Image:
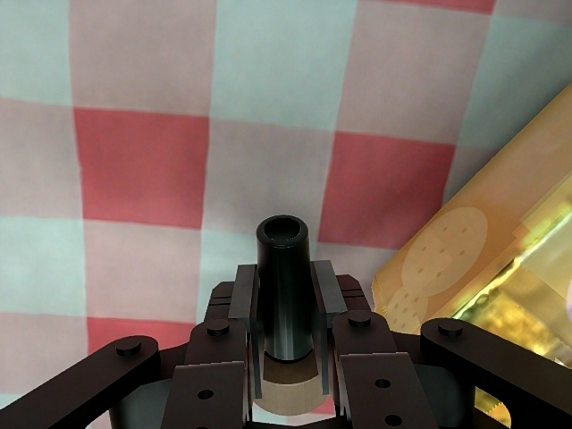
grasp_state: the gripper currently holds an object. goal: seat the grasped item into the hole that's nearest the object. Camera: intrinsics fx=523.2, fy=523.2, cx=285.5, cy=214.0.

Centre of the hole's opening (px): (287, 340)
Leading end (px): (288, 339)
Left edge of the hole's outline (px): (260, 341)
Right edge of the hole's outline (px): (315, 338)
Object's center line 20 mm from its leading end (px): (285, 293)
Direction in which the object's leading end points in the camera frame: [0.04, 0.81, 0.59]
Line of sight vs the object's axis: 41°
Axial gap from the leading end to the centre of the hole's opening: 6.4 mm
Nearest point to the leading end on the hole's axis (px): (286, 327)
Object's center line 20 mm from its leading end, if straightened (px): (285, 297)
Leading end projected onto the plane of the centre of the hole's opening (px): (289, 352)

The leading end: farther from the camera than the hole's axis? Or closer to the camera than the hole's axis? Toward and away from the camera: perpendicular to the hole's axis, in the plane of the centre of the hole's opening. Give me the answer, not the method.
Closer

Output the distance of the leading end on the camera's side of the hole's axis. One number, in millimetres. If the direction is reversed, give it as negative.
4.6

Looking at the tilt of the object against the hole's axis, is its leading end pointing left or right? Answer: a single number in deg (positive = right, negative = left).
0

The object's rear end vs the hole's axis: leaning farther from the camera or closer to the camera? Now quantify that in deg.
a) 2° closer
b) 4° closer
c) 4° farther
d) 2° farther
c
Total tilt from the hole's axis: 4°
